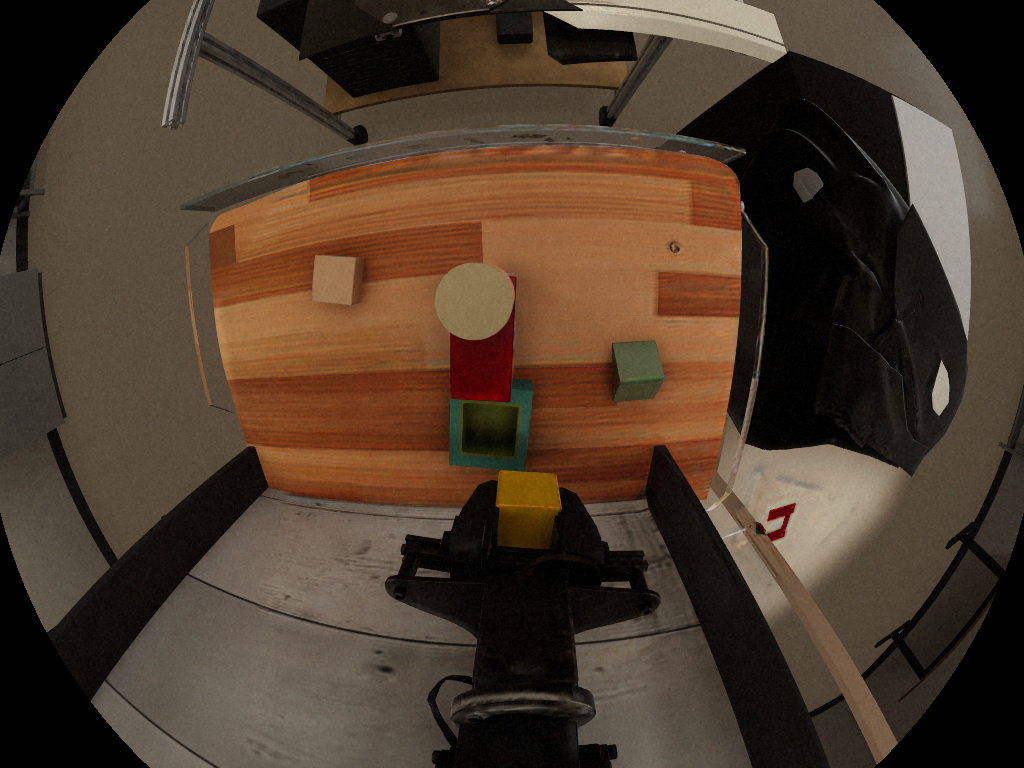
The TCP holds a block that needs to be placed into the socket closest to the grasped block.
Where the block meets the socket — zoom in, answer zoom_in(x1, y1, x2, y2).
zoom_in(440, 320, 650, 530)
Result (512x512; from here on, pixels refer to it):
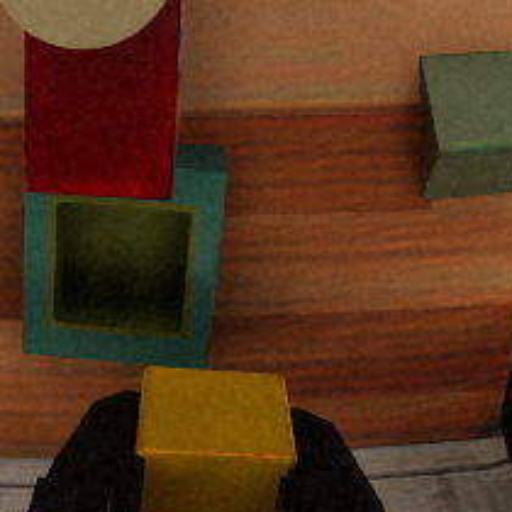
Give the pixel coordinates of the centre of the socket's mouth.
[120, 269]
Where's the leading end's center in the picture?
[208, 426]
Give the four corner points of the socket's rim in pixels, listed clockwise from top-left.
[56, 201], [192, 212], [181, 333], [53, 322]
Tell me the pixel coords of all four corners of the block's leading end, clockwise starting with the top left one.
[143, 363], [285, 371], [268, 481], [137, 474]
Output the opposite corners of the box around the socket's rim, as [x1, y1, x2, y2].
[53, 201, 192, 333]
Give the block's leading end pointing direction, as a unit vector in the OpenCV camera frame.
[0.02, -0.32, 0.95]
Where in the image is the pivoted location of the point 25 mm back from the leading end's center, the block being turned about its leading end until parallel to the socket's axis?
[209, 501]
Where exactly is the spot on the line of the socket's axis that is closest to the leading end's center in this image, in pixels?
[102, 363]
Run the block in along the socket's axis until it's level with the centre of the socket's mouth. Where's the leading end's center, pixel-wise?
[207, 324]
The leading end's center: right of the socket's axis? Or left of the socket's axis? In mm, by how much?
right, 23 mm
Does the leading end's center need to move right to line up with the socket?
no
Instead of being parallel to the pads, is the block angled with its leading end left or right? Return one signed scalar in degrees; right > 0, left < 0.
-1
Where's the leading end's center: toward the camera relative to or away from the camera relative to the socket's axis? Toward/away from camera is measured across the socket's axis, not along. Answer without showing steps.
away
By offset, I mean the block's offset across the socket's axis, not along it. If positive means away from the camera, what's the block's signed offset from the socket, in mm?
+14 mm
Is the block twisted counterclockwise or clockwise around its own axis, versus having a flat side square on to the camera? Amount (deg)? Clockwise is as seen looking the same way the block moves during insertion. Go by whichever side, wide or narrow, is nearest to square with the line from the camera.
clockwise, 6°
